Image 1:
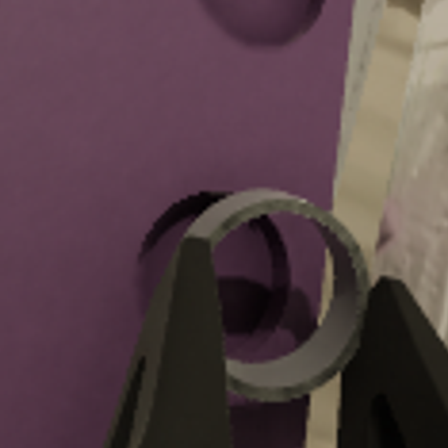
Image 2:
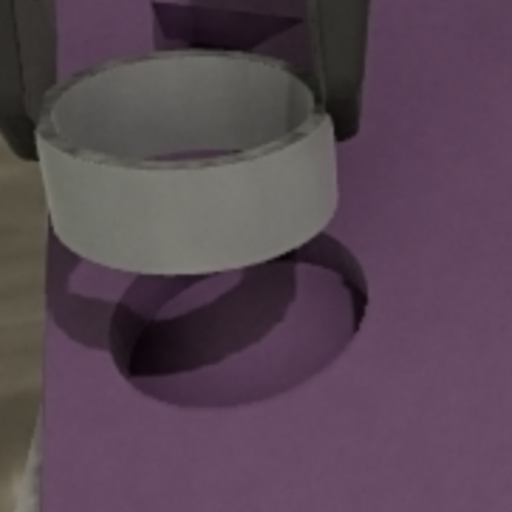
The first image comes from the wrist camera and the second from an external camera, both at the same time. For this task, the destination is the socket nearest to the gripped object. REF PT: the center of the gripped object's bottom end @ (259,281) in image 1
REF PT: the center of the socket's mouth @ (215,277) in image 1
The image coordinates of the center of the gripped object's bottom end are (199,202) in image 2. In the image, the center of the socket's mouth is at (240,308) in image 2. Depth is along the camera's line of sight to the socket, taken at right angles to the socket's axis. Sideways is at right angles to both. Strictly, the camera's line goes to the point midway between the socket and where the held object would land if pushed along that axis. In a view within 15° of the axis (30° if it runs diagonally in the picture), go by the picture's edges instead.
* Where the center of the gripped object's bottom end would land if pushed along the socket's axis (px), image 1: (216,277)
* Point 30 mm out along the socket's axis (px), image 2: (159,92)
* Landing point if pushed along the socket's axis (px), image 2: (239,309)
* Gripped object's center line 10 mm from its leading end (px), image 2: (187,113)
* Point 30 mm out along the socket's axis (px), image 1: (303,286)
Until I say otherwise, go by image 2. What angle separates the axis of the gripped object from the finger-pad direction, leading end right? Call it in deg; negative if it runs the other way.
0
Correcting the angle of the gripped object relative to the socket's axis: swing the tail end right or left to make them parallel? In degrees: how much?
Left, 11°
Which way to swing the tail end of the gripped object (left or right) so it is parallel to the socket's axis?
Left
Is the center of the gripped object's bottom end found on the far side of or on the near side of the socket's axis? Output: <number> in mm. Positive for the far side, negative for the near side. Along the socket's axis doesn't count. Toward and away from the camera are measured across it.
0.0
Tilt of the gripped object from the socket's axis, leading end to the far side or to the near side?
Near side
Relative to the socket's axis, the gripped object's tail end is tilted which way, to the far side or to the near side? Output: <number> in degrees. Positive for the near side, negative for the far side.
-10
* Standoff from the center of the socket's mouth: 16.1 mm
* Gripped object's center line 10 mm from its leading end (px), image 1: (277,297)
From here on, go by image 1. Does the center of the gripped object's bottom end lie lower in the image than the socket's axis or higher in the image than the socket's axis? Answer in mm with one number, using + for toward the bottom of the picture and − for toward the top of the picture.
0.0
